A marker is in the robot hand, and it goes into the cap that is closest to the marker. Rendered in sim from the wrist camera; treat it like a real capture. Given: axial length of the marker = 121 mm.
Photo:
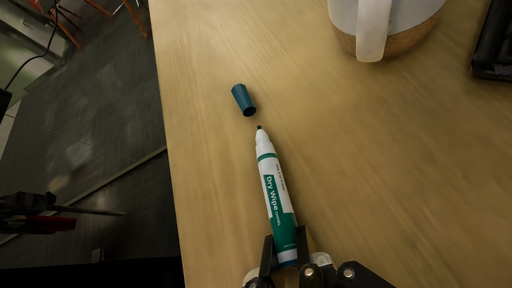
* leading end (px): [259, 125]
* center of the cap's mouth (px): [249, 111]
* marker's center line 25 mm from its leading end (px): [264, 146]
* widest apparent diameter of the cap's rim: 13 px
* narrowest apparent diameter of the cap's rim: 8 px
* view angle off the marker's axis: 52 deg
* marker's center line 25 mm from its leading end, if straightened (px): [269, 145]
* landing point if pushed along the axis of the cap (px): [252, 112]

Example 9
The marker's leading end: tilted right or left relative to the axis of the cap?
right

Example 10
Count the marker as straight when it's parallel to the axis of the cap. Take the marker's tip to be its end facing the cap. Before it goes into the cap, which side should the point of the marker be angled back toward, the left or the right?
It should be angled back toward the left.

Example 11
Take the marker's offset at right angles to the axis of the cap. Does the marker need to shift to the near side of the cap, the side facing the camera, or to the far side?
near
